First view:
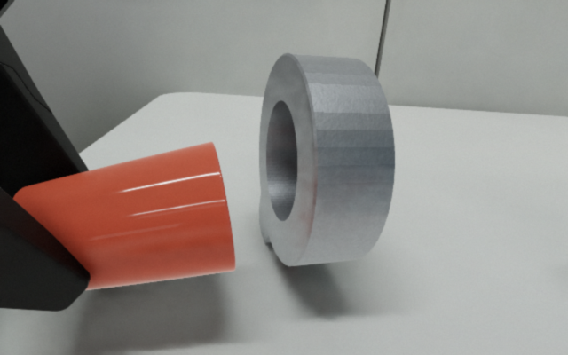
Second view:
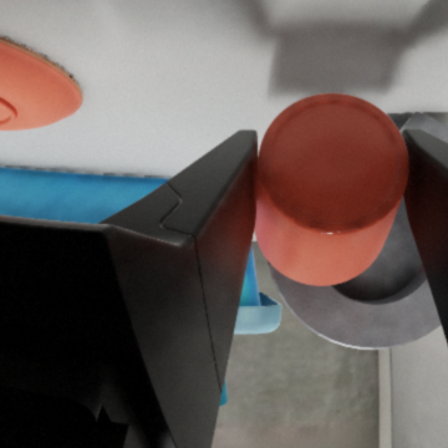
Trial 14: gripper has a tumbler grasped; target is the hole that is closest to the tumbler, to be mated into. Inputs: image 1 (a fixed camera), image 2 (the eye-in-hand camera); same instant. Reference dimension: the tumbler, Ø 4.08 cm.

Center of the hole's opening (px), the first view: (279, 161)
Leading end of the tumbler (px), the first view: (223, 205)
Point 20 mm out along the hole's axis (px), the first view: (226, 162)
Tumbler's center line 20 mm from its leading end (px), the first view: (157, 217)
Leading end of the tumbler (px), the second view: (321, 219)
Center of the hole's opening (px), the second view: (378, 241)
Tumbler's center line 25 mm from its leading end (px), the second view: (326, 197)
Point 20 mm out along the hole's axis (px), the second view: (390, 238)
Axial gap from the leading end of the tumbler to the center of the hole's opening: 23 mm
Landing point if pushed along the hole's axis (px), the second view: (315, 225)
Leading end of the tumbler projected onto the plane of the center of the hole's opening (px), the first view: (293, 202)

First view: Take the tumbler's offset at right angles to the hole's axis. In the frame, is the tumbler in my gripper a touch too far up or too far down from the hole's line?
down

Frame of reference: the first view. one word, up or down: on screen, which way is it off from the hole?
down

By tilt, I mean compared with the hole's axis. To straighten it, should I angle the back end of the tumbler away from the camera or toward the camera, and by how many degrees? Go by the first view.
Toward the camera, 2 degrees

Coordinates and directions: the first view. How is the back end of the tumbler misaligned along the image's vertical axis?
Tilted down

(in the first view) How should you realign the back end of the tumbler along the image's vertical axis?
Tilt it up

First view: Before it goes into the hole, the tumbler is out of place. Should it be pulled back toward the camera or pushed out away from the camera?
Pushed out

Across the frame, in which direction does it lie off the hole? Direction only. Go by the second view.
left

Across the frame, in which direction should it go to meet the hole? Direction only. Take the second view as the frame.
right

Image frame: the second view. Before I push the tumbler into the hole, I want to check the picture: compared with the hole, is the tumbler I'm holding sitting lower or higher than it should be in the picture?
higher

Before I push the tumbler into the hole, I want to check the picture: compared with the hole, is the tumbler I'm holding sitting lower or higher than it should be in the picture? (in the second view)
higher

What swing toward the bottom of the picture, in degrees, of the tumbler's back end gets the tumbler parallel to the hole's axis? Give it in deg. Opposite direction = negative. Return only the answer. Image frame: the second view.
8
